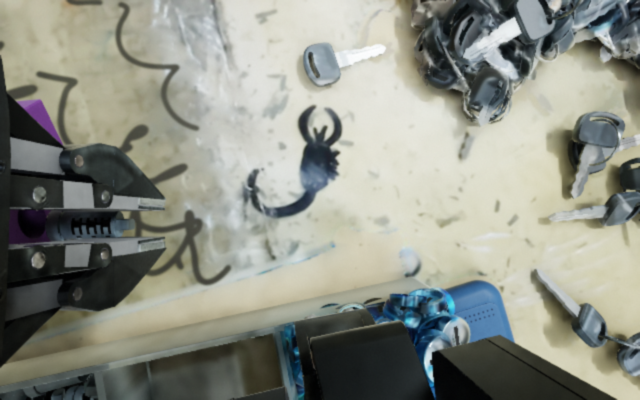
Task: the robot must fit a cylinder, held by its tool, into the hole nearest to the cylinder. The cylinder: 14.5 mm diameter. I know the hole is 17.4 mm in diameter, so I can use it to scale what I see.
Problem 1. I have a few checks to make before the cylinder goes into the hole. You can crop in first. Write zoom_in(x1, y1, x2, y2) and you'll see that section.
zoom_in(0, 130, 220, 350)
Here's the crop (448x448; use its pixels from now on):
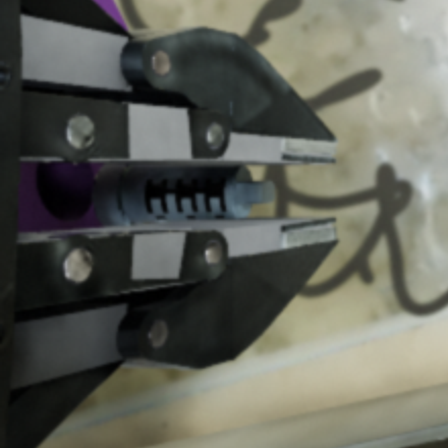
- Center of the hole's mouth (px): [67, 181]
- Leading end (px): [111, 194]
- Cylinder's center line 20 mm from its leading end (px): [213, 192]
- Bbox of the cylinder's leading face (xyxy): [91, 159, 129, 228]
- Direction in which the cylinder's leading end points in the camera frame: [-0.99, 0.00, -0.17]
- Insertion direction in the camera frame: [-0.99, 0.12, -0.08]
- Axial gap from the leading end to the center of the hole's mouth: 11.3 mm
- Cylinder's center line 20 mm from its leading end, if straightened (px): [209, 182]
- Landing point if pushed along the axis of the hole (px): [55, 200]
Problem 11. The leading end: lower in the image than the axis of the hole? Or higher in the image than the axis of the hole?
Lower
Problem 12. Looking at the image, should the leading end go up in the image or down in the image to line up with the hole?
Up
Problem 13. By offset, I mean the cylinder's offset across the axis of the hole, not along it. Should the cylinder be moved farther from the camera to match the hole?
Yes
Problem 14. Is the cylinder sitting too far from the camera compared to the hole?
No
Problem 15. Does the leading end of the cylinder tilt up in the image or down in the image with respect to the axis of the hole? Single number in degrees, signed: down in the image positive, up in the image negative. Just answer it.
-7
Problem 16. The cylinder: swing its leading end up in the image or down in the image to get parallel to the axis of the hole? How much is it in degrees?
7° down
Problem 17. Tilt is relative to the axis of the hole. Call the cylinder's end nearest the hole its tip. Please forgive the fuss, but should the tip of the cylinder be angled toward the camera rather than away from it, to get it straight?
No
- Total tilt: 9°
